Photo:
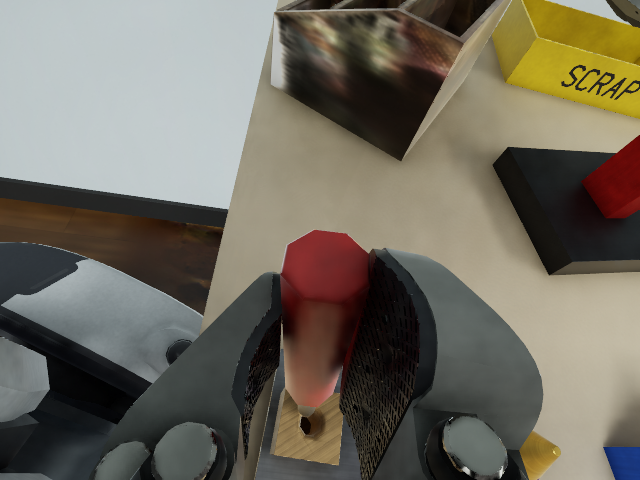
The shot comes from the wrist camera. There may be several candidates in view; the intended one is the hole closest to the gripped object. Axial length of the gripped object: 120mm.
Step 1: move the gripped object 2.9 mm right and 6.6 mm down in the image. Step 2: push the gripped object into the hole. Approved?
No. Swing the gripped object's rear end 7° right and 7° down in the image, pivoting on its leading end. Then make that move, and push it straight in.
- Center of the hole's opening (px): (311,422)
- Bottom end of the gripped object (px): (306,407)
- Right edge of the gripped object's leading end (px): (315,406)
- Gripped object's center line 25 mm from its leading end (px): (308,392)
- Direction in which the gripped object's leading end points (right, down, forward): [-0.07, 0.63, 0.77]
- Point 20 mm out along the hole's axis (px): (319,419)
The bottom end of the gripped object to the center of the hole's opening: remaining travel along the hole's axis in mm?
Unclear when looking along the axis: roughly 0 to 9 mm. A side view would settle it.
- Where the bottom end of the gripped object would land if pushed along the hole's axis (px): (305,407)
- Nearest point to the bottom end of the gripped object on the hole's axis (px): (312,422)
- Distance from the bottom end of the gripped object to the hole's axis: 7.2 mm
